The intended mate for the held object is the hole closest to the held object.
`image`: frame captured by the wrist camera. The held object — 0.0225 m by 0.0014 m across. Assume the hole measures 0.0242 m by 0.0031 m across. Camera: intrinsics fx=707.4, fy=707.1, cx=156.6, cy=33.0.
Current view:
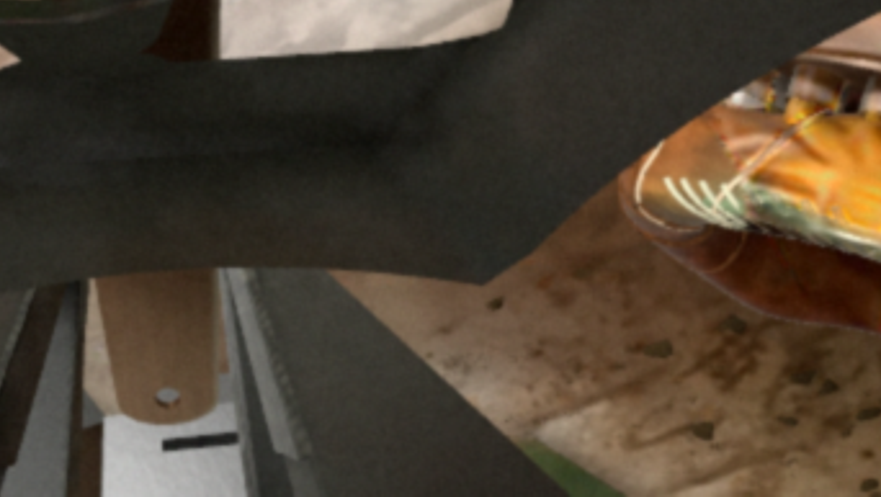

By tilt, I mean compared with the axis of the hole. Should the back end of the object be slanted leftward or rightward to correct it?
It should be slanted leftward.

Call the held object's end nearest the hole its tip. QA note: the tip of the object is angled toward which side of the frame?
Left

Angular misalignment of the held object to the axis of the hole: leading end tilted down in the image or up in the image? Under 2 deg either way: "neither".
down

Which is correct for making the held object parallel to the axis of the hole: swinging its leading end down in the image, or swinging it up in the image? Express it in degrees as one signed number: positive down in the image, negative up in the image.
-7

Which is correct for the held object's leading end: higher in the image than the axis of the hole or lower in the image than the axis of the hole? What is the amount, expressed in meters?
lower, 0.0051 m
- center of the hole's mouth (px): [205, 441]
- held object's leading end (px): [170, 421]
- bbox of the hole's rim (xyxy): [162, 430, 250, 451]
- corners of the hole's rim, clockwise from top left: [162, 439], [248, 430], [250, 442], [162, 451]
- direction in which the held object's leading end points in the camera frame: [0.05, 0.79, 0.62]
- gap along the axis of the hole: 0.0355 m
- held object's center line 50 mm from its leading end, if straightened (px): [109, 337]
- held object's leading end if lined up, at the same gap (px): [177, 397]
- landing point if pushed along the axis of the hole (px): [199, 462]
